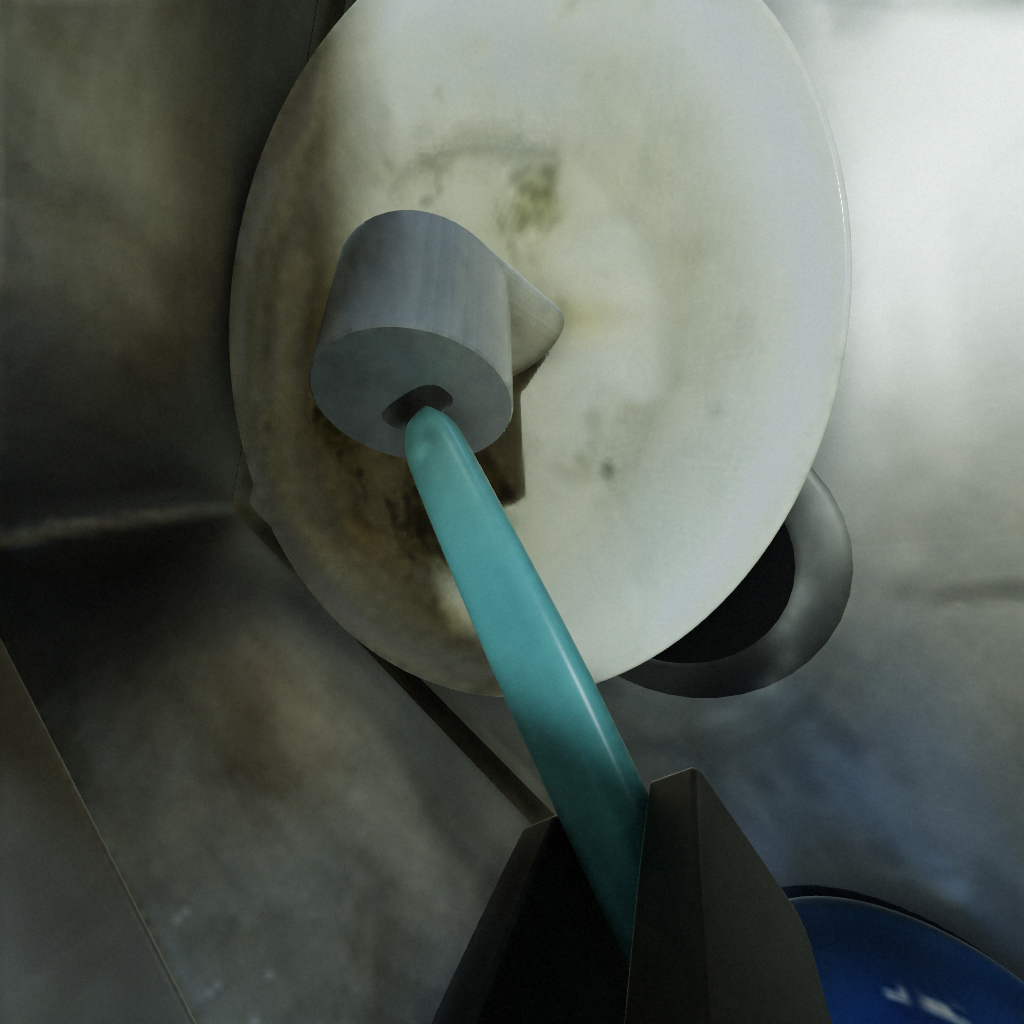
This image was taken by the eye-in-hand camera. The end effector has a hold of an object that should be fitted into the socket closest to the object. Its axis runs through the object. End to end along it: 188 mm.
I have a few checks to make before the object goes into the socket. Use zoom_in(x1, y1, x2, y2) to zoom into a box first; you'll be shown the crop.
zoom_in(260, 350, 600, 690)
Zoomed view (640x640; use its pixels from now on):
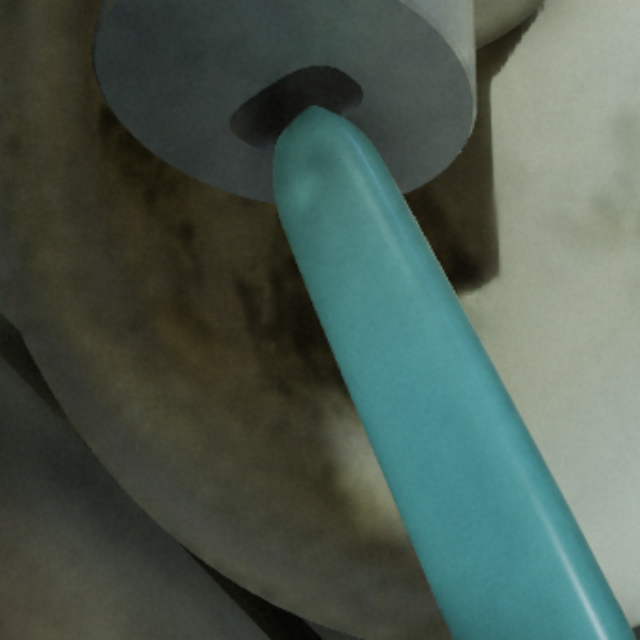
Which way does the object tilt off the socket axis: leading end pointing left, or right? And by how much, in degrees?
left, 23 degrees
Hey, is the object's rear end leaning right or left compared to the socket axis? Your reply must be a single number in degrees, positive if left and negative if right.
-23
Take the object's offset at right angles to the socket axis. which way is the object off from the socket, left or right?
right
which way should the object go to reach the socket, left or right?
left
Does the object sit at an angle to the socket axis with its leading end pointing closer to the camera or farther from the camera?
farther
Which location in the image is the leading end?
(299, 125)
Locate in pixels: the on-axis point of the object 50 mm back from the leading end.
(471, 491)
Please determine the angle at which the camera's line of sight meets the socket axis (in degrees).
51 degrees
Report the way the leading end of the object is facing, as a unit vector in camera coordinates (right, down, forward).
[-0.43, -0.81, 0.40]
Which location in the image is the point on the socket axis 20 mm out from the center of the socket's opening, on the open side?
(280, 250)
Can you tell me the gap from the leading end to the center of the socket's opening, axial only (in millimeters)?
2.4 mm
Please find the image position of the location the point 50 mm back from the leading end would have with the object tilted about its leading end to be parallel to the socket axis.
(257, 547)
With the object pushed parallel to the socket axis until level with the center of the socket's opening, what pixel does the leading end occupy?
(300, 109)
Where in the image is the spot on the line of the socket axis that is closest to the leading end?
(293, 126)
